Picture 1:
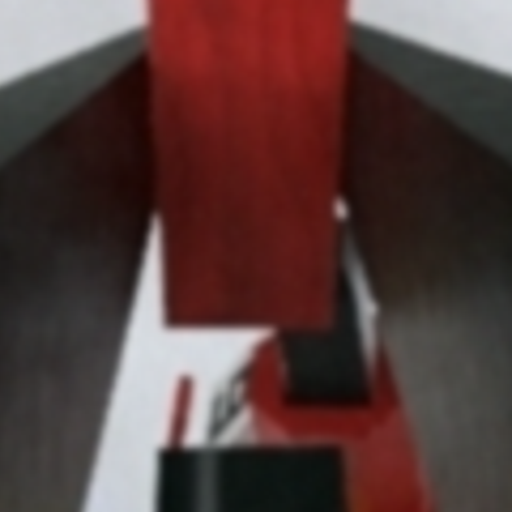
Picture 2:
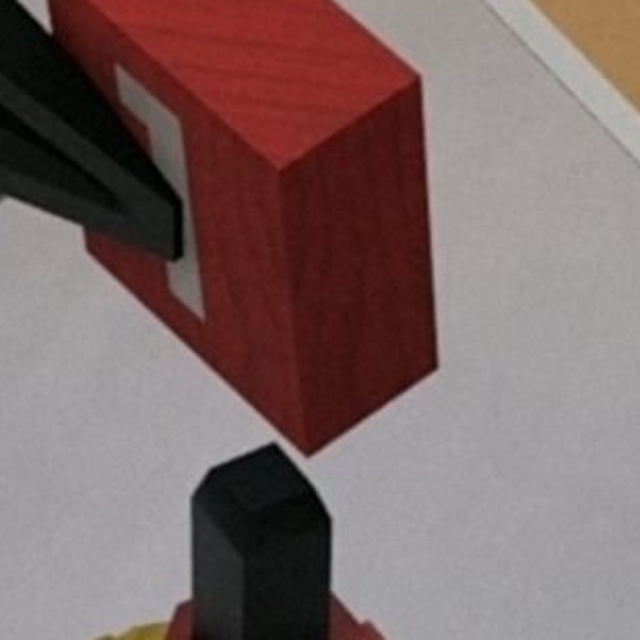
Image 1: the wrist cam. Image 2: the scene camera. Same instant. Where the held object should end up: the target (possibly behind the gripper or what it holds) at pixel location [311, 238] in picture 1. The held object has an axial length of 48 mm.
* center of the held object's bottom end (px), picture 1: (245, 213)
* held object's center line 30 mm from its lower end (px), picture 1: (245, 10)
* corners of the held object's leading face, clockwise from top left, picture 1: (173, 116), (313, 114), (332, 331), (163, 331)
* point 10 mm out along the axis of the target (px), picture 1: (302, 185)
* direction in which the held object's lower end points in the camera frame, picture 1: [0.03, 0.79, 0.62]
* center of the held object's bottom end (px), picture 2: (260, 309)
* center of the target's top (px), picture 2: (261, 477)
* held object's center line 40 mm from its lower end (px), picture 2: (233, 67)
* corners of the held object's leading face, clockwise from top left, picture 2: (84, 251), (215, 165), (441, 369), (307, 461)
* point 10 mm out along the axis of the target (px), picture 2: (261, 413)
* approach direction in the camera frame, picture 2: [0.01, 0.67, 0.74]
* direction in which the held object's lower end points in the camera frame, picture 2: [0.08, 0.56, 0.82]
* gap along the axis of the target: 15 mm
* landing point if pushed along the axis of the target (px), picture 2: (259, 407)
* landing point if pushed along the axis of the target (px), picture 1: (262, 293)
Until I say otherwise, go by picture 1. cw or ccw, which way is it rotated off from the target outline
ccw
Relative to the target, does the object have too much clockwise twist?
No.
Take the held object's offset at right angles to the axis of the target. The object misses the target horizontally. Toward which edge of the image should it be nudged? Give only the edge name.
right
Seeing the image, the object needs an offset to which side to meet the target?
The right
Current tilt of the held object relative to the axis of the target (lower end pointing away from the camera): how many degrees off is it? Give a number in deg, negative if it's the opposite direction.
-2.7
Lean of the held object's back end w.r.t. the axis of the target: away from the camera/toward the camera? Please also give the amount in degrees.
away, 2.7°
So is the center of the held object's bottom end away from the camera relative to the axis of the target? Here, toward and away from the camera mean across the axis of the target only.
no
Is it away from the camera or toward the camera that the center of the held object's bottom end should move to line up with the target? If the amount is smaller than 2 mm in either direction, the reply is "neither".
away
